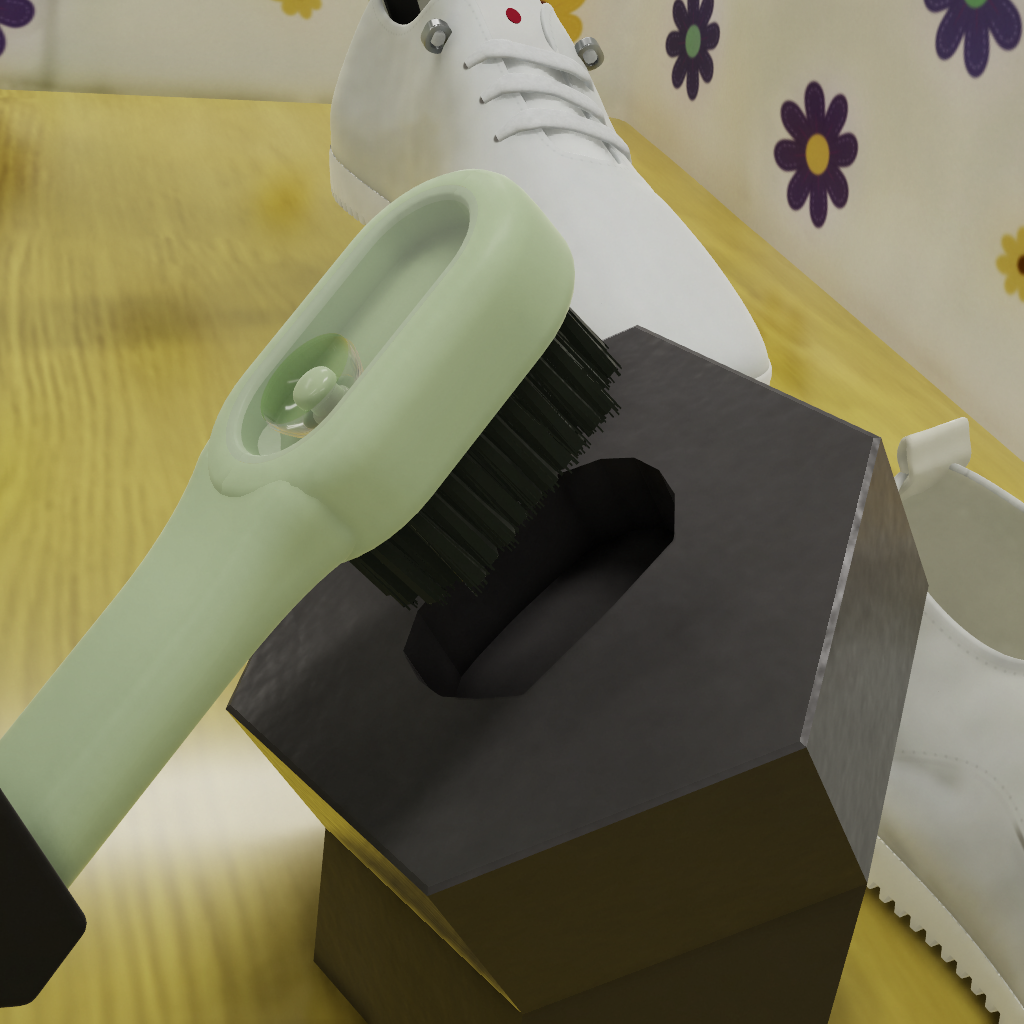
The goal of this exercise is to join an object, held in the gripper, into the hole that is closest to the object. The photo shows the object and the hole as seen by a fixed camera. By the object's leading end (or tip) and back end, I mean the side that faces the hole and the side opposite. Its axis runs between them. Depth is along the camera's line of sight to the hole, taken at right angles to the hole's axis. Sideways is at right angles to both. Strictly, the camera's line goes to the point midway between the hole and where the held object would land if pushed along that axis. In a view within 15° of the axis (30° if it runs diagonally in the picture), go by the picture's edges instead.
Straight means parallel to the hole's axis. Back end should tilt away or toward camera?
toward
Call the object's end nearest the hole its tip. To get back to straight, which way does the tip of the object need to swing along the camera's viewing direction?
Away from the camera
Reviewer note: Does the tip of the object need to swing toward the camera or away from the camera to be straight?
The tip needs to swing 5° away from the camera.
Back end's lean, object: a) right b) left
b
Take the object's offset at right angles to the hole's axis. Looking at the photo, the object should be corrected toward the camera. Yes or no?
No
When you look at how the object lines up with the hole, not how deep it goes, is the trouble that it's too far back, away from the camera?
No
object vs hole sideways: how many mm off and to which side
2.6 mm, right
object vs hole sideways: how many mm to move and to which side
2.6 mm, left
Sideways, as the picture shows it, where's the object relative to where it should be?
Too far right
